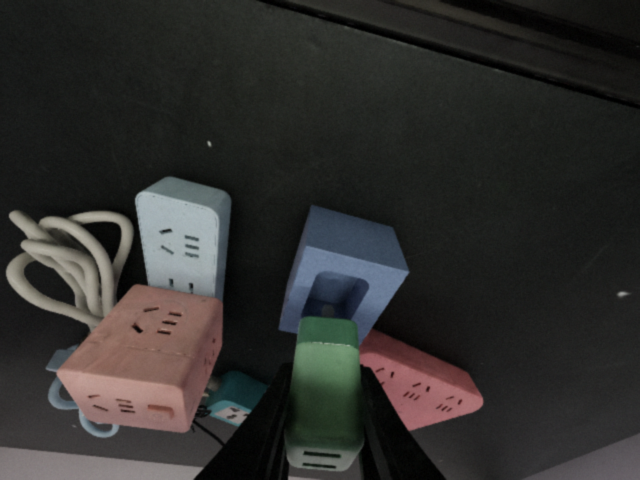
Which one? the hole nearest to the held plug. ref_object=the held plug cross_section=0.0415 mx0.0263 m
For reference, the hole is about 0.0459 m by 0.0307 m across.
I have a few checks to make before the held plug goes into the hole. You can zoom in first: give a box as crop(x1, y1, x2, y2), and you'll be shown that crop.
crop(110, 110, 480, 480)
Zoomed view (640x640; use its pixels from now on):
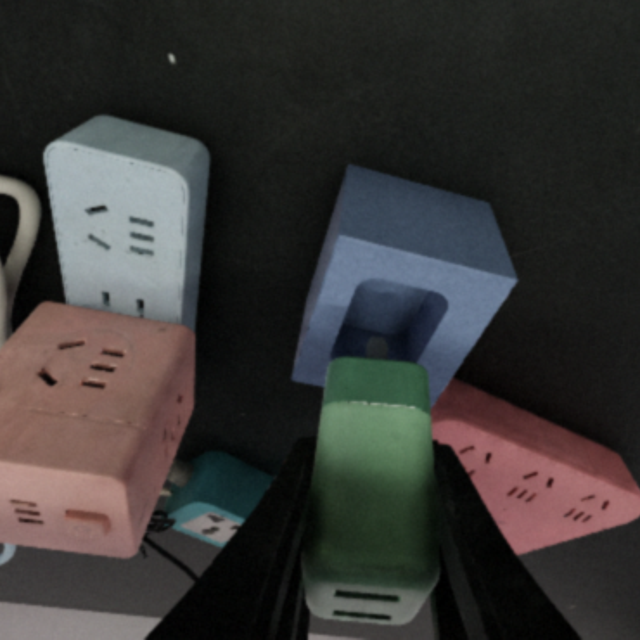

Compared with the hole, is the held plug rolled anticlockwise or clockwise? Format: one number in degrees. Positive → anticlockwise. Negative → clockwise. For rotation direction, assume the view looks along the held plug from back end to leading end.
+13

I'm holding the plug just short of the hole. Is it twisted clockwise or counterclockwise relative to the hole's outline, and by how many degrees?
Counterclockwise, 13 degrees.

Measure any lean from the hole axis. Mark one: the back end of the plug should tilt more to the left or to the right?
right

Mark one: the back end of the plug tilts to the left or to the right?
left

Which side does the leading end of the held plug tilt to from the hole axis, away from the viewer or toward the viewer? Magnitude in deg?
Toward, 4 degrees

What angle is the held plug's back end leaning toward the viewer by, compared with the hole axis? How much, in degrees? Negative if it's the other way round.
-4

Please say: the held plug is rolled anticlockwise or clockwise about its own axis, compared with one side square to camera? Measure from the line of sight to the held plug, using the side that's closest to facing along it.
Clockwise

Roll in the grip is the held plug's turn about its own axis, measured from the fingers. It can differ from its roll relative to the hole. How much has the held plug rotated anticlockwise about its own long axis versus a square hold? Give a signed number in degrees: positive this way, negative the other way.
-1

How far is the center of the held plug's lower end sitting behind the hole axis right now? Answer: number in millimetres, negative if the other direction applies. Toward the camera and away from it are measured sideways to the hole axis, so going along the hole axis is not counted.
-5

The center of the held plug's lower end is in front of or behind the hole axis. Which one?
In front
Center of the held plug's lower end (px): (375, 350)
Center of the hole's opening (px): (385, 332)
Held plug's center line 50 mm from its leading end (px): (367, 542)
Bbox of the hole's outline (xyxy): [326, 273, 455, 381]
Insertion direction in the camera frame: [0.03, -0.58, 0.82]
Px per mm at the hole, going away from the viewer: 2.0
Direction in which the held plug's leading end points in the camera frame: [0.06, -0.64, 0.77]
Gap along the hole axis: 11 mm
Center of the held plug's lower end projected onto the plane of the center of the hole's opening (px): (376, 322)
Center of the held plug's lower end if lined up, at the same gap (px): (386, 360)
